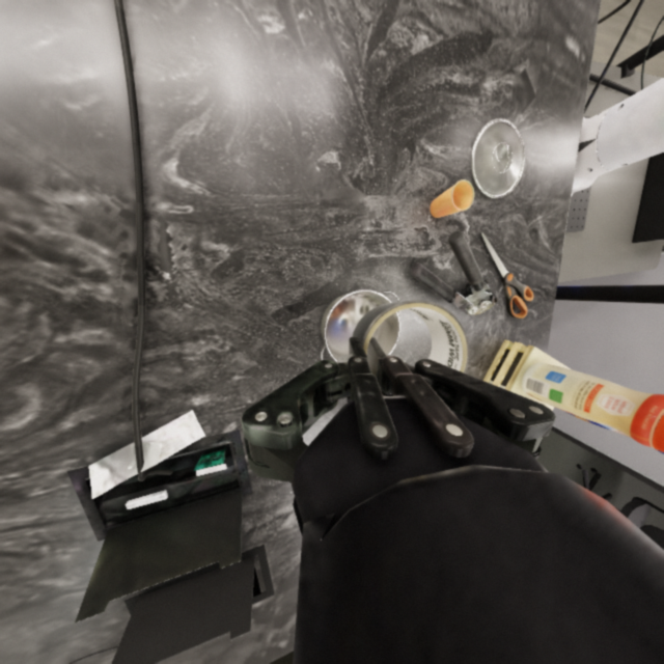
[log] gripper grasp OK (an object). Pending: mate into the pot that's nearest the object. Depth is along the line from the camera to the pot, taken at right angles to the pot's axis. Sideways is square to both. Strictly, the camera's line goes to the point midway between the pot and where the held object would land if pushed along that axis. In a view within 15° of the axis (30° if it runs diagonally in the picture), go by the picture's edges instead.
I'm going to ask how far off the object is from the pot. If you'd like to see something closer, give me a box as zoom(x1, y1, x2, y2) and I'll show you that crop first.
zoom(260, 240, 460, 440)
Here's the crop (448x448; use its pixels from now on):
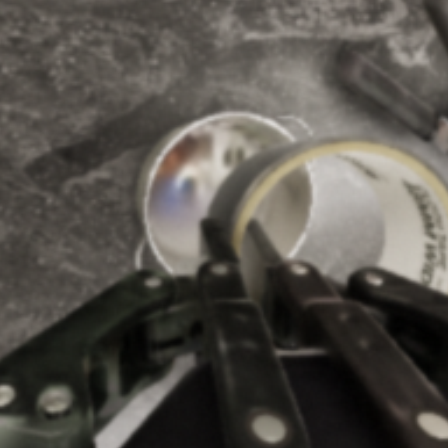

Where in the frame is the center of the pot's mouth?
(233, 206)

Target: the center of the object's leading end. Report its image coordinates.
(300, 238)

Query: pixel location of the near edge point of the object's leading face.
(212, 197)

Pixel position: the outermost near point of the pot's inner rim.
(156, 170)

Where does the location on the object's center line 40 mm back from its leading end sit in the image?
(337, 258)

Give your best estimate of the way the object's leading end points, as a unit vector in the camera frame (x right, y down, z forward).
[-0.04, -0.11, 0.99]

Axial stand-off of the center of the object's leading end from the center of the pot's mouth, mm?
Can't tell exactly at this size: probably 92 to 125 mm. A closer look would settle it.

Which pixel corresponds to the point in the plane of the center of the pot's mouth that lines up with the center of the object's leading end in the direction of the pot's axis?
(215, 198)

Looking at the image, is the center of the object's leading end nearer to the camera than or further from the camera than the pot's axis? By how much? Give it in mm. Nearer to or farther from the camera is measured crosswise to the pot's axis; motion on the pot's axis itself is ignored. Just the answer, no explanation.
nearer, 14.0 mm

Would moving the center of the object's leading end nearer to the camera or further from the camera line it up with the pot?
further

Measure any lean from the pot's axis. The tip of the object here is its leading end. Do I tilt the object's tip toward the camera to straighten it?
Yes.

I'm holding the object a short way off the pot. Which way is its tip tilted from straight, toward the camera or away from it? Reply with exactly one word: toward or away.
away
